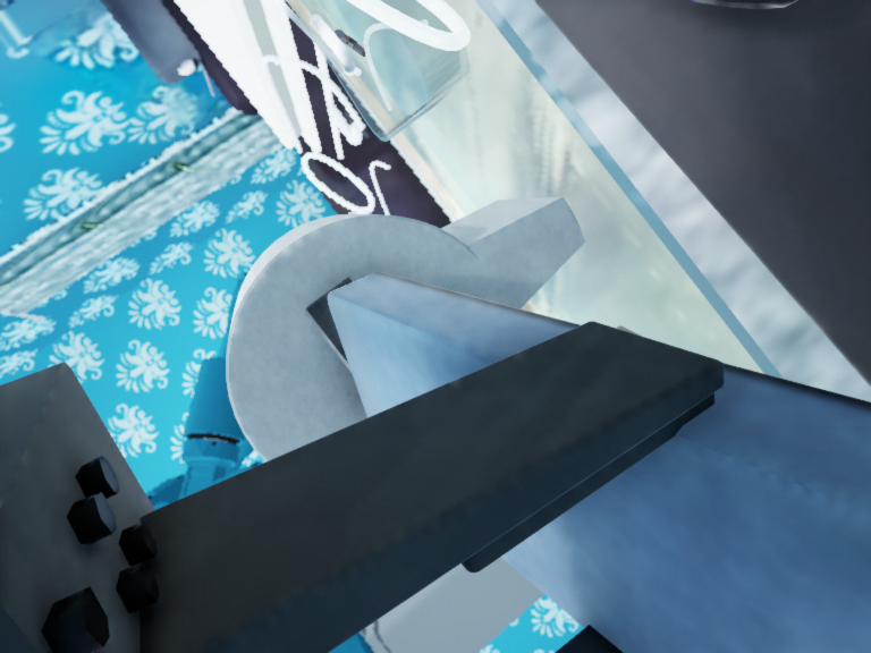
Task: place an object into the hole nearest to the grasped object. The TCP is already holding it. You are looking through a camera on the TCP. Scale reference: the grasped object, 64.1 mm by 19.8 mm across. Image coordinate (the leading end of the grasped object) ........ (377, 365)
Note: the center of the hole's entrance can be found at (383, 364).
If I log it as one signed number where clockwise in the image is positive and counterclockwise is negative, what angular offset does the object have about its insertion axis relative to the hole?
16°
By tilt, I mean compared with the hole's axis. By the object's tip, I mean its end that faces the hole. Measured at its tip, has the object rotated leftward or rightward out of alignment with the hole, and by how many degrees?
Leftward, 15°
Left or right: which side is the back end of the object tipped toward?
Right
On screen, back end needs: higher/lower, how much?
Higher, 2°
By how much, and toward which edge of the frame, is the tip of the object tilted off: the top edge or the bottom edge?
2° toward the top edge
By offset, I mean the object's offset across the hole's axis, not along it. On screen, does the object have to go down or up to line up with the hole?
Down
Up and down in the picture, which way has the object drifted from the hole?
Up
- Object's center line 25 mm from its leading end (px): (416, 388)
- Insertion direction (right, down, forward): [-0.32, -0.21, 0.92]
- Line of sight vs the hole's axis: 21 deg
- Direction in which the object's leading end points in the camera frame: [-0.56, -0.21, 0.80]
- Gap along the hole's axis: 6 mm
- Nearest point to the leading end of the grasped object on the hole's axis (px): (387, 369)
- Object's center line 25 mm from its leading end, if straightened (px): (395, 388)
